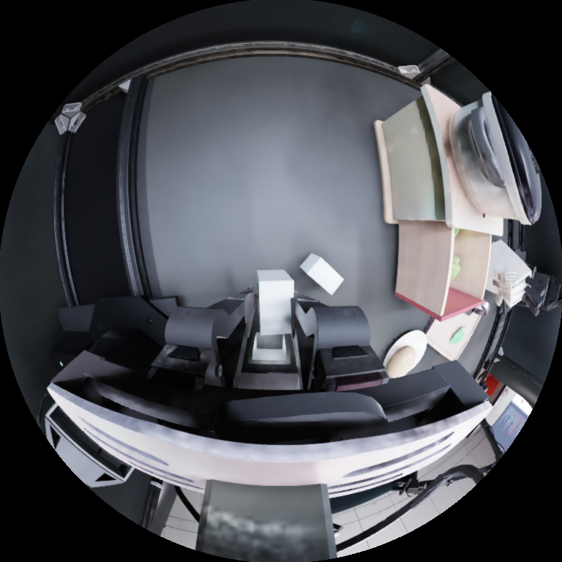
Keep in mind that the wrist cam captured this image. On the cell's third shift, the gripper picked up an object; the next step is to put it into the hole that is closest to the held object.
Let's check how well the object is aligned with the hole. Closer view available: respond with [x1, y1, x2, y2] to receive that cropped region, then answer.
[210, 260, 340, 390]
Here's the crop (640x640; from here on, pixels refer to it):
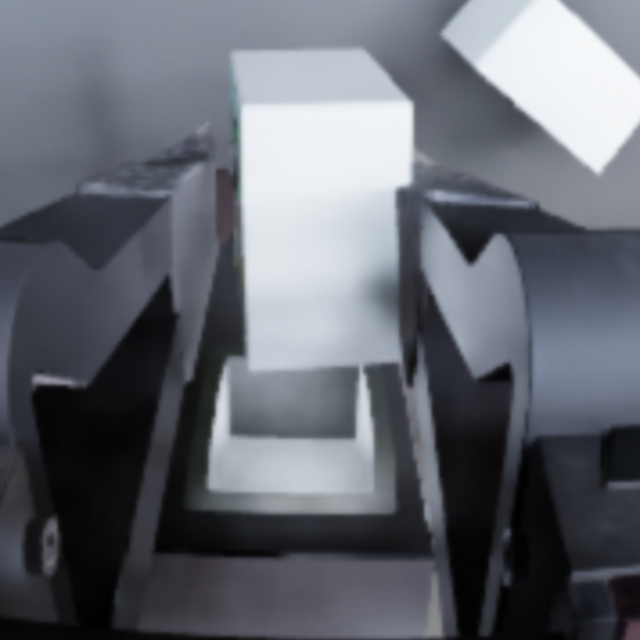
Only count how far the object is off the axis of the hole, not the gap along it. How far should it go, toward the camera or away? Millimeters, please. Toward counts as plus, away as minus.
+7 mm
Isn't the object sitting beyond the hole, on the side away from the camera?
Yes
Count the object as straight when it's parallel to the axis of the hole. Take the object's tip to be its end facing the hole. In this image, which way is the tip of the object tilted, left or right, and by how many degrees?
Right, 2 degrees
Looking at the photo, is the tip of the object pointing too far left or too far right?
It's pointing too far right.
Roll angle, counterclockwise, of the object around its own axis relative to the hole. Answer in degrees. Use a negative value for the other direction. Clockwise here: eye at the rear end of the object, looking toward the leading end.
7
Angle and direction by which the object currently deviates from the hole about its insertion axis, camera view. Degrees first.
7° counterclockwise
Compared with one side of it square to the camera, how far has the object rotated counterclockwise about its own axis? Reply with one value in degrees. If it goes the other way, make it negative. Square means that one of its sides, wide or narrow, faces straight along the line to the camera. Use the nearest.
7
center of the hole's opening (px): [293, 419]
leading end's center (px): [310, 313]
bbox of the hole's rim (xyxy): [203, 356, 379, 494]
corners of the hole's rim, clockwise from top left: [224, 356], [364, 360], [379, 494], [203, 490]
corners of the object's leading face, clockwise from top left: [235, 268], [360, 262], [404, 366], [247, 376]
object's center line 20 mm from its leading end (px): [310, 185]
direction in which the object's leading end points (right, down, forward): [-0.01, 0.97, 0.25]
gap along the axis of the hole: 15 mm
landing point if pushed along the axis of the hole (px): [308, 396]
